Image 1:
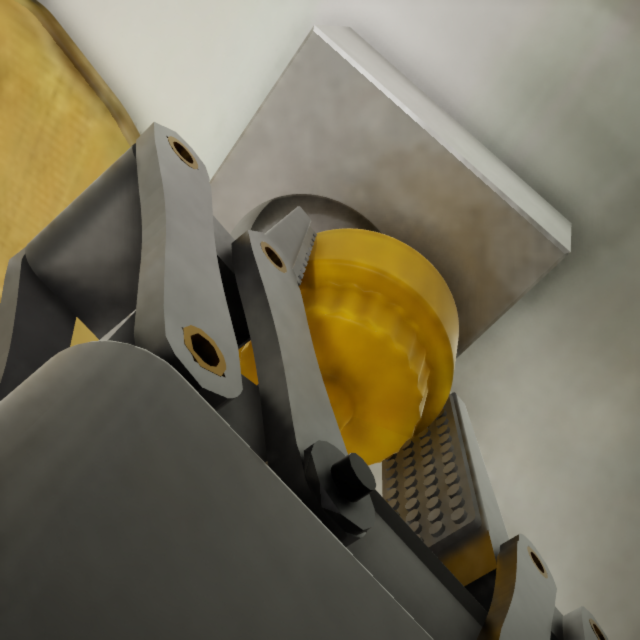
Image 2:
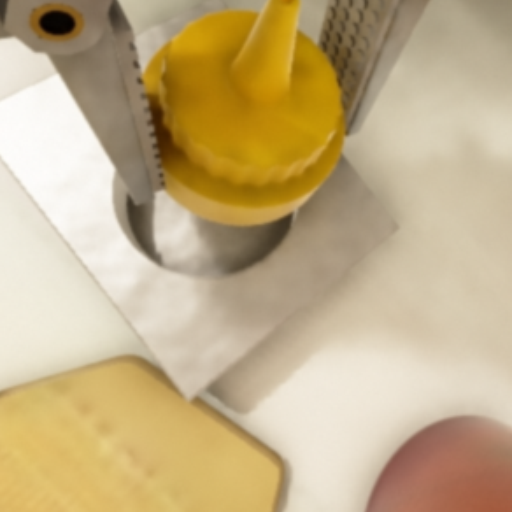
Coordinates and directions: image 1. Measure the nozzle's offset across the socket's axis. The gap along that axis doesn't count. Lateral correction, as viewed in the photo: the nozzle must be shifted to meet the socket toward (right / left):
Left

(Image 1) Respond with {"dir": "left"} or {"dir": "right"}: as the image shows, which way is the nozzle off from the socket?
{"dir": "right"}

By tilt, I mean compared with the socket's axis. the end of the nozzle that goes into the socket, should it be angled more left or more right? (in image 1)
right

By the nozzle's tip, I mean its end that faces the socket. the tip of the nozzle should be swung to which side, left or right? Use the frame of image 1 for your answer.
right

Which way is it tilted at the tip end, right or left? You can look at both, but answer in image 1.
left

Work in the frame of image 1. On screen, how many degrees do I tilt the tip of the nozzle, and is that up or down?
6°, down

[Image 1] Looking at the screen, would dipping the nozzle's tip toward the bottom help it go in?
Yes

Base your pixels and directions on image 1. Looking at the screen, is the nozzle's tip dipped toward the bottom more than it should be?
No

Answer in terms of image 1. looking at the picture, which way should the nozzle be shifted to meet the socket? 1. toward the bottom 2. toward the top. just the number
2

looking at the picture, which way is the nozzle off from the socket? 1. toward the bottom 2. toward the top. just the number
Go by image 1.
1
